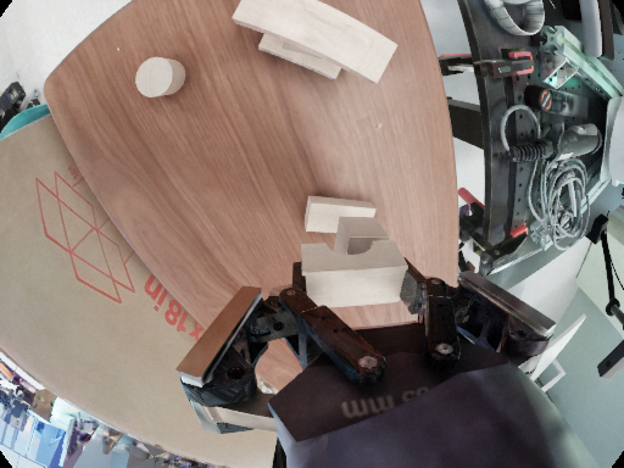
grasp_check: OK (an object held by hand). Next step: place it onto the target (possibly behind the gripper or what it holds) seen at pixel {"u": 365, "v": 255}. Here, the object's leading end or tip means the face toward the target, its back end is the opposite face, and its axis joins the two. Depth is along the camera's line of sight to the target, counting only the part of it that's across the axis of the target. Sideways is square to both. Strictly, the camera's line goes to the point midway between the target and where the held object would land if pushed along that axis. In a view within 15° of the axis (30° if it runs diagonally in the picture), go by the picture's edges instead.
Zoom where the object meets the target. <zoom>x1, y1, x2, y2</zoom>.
<zoom>280, 180, 430, 330</zoom>
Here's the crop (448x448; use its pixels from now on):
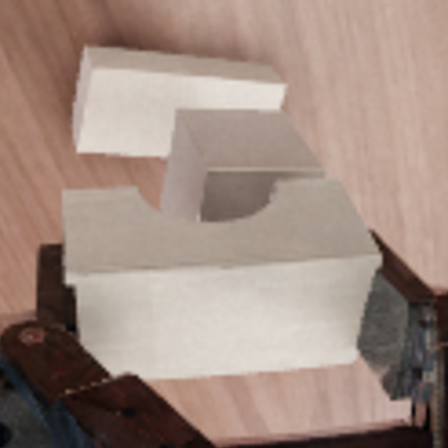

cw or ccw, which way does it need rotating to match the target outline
cw

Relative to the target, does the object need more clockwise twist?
Yes.

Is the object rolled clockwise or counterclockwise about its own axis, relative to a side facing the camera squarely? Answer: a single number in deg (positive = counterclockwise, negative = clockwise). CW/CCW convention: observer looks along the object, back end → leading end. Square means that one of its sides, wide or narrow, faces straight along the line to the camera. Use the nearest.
-17

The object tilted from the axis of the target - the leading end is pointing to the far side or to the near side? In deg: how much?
4 degrees to the far side

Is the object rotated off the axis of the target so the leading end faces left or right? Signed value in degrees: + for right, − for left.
4

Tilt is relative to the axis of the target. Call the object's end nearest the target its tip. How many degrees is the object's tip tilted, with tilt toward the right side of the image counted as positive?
4°

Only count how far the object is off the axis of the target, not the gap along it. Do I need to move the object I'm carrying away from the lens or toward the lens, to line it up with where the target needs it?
I need to move it away from the lens.

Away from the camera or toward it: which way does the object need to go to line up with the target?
away

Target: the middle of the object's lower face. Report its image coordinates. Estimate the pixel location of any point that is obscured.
(200, 237)

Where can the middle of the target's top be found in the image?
(255, 225)

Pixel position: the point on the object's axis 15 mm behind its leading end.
(212, 280)

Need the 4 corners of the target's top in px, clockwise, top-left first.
(207, 170), (328, 169), (297, 272), (184, 277)

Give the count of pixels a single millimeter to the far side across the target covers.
3.2

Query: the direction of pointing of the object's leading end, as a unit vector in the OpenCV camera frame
[-0.06, -0.51, 0.86]

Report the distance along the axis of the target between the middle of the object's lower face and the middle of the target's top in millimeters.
3.5 mm

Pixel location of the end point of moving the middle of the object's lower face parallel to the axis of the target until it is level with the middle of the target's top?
(196, 228)
